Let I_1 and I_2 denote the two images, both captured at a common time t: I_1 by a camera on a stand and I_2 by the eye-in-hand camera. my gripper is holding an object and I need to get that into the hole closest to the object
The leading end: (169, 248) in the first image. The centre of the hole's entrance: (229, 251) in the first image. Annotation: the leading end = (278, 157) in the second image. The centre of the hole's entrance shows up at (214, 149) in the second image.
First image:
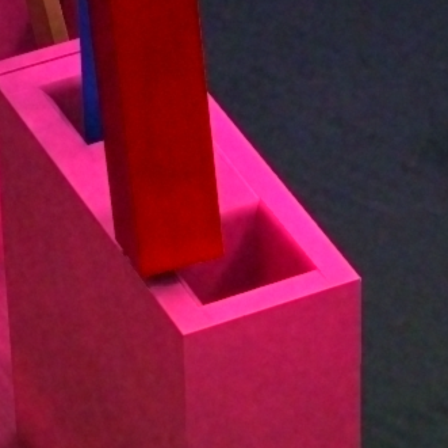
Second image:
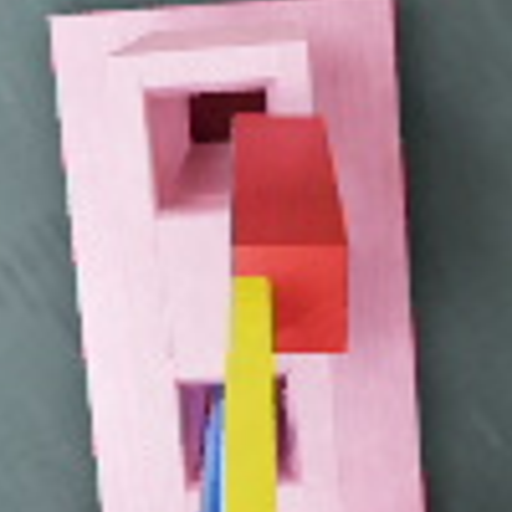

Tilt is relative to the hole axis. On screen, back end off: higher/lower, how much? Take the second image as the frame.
Lower, 9°
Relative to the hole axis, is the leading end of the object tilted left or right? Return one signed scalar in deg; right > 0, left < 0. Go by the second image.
-1
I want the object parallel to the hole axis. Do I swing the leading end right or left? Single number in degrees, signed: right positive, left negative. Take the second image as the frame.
1
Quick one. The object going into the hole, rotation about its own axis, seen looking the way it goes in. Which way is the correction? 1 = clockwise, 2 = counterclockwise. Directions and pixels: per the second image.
2
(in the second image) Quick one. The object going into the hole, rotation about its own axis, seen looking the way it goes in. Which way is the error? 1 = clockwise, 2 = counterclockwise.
1
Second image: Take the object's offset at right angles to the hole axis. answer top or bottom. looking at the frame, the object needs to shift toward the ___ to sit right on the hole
top
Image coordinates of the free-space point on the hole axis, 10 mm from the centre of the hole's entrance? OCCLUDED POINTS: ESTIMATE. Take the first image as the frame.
(228, 205)
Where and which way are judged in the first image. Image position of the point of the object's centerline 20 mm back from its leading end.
(158, 146)
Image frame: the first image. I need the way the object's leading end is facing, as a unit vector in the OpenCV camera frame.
[0.08, 0.88, 0.47]
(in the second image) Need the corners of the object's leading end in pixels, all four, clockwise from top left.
(233, 113), (324, 114), (321, 200), (232, 199)
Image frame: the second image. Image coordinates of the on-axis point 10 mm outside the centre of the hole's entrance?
(212, 157)
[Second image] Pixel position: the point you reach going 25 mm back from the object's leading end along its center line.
(281, 207)
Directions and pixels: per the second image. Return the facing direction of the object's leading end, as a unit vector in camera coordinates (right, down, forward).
[-0.04, -0.33, 0.94]
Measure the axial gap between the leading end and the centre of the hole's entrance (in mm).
3.1
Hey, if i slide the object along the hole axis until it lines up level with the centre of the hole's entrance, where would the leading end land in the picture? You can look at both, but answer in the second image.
(278, 155)
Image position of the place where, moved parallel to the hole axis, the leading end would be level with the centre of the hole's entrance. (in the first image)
(170, 262)
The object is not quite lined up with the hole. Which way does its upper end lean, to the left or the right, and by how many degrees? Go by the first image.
To the left, 4°
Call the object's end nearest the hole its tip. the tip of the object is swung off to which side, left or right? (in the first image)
right
